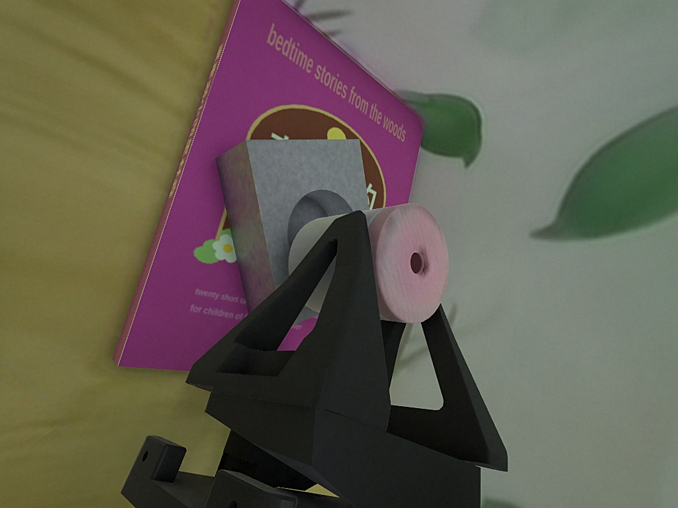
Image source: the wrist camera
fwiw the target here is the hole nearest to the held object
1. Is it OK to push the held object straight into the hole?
Not yet. Tilt the held object's back end 3° toward the bottom of the picture and 2° to the near side, pivoting on its leading end. Shift the held object 16.7 mm toward the top of the picture and 8.7 mm to the far side. Then slide it straight in.
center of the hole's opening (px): [325, 233]
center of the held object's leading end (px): [326, 265]
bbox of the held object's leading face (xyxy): [286, 218, 360, 312]
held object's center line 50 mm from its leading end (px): [406, 263]
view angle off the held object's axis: 40°
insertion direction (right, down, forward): [-0.63, -0.02, 0.78]
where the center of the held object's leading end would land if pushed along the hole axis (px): [312, 263]
